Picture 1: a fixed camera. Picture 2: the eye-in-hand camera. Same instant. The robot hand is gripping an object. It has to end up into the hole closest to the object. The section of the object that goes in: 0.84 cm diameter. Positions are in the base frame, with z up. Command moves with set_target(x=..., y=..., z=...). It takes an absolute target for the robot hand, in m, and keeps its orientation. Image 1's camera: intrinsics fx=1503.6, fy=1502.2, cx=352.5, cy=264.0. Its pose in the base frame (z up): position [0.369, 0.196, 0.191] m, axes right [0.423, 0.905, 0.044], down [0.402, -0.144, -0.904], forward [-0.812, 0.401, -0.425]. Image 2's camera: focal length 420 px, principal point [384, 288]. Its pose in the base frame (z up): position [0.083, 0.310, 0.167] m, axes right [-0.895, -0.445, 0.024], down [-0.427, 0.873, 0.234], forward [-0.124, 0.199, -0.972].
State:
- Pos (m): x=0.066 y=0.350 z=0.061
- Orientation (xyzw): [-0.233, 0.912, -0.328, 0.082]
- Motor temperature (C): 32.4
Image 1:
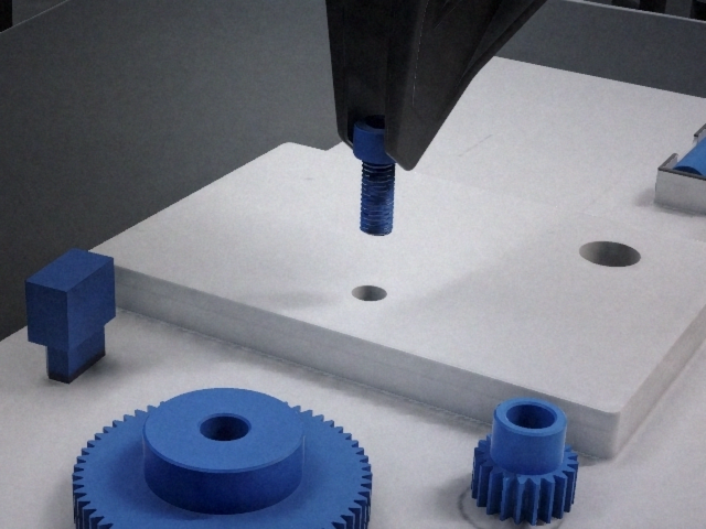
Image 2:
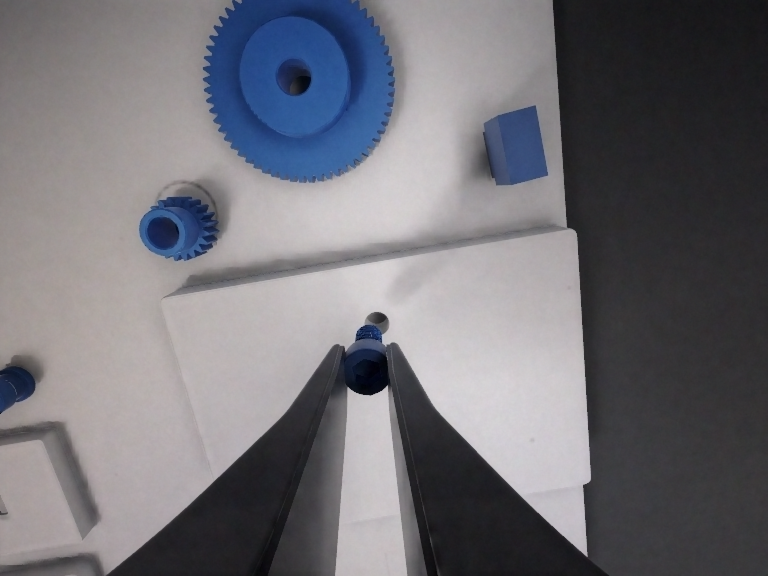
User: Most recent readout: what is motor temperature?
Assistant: 32.4 C
